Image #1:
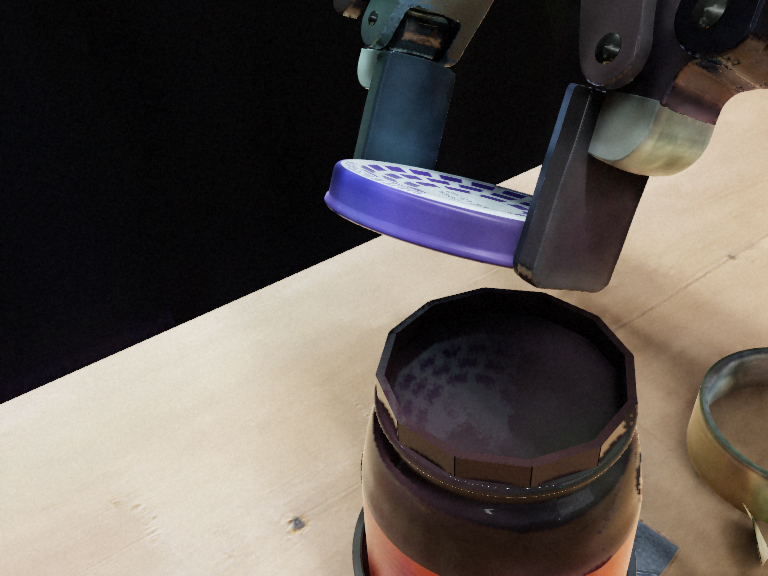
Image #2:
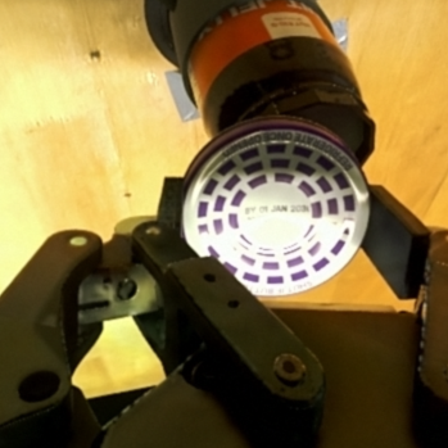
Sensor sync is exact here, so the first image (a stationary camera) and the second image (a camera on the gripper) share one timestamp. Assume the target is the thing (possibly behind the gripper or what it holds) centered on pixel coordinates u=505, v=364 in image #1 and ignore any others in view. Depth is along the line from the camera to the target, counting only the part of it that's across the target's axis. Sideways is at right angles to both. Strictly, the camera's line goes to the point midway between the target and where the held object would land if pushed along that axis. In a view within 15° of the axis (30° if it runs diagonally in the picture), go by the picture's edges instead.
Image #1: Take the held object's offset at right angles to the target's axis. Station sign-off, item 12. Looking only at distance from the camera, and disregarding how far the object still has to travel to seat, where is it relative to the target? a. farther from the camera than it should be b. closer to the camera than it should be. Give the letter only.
a
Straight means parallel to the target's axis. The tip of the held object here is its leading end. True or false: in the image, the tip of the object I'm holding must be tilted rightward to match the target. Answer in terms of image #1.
True
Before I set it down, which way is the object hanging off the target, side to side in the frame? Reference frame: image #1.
Left
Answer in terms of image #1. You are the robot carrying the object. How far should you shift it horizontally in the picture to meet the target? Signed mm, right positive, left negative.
+11.0 mm
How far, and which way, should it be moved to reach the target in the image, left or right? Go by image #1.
11.0 mm right
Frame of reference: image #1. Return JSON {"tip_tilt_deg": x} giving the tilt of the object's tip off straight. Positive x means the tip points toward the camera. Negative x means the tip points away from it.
{"tip_tilt_deg": 23.8}
